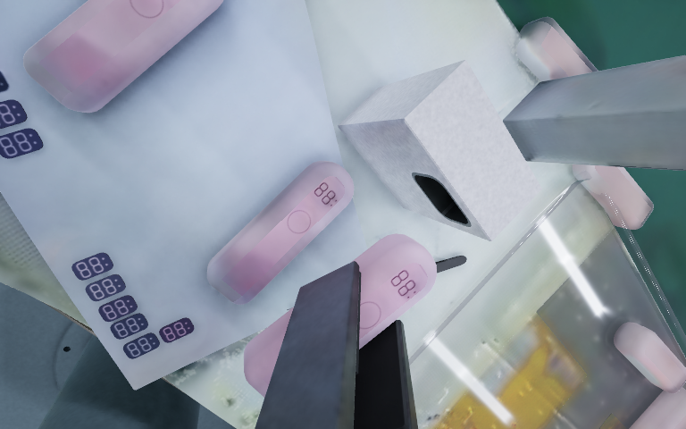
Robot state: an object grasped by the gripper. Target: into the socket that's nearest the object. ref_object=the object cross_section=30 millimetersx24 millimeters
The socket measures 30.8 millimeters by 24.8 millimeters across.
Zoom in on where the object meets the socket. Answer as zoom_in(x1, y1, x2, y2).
zoom_in(230, 69, 590, 429)
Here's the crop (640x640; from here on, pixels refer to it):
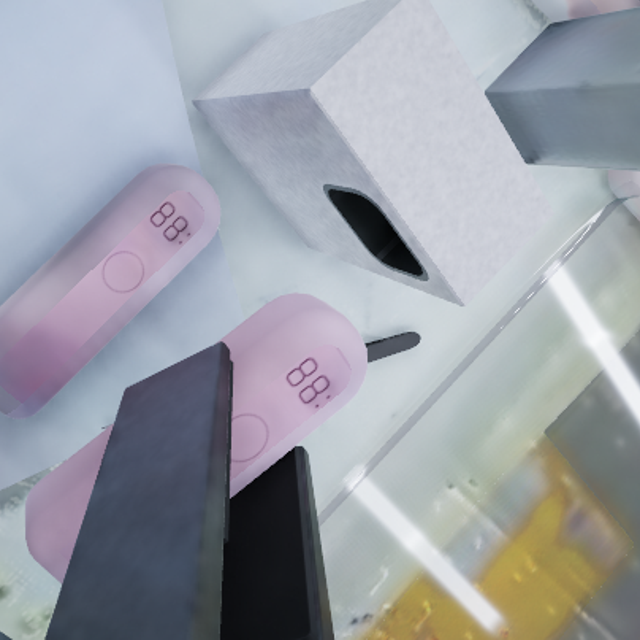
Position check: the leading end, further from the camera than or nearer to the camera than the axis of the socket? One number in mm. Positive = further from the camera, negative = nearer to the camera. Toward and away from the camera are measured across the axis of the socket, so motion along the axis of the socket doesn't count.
-1
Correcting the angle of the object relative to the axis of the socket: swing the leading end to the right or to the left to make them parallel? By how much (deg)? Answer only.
Left, 6.8°
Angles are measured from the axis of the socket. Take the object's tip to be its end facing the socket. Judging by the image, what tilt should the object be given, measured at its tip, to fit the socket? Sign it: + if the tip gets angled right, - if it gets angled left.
-6.8°
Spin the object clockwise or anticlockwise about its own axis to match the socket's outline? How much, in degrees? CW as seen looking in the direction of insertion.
Anticlockwise, 0.9°
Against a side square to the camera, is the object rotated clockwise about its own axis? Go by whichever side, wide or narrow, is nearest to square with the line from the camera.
Yes
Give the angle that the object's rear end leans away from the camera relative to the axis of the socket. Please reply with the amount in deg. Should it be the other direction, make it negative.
0.1
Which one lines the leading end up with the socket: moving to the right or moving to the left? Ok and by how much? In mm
Left, 11 mm
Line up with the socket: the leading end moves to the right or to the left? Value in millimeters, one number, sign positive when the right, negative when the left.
-11
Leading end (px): [345, 321]
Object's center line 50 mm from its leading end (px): [196, 439]
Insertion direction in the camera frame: [0.71, -0.69, 0.10]
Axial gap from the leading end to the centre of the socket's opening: 24 mm
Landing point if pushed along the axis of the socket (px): [406, 259]
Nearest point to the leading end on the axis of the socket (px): [313, 292]
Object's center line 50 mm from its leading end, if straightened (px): [211, 458]
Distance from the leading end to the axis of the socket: 11 mm
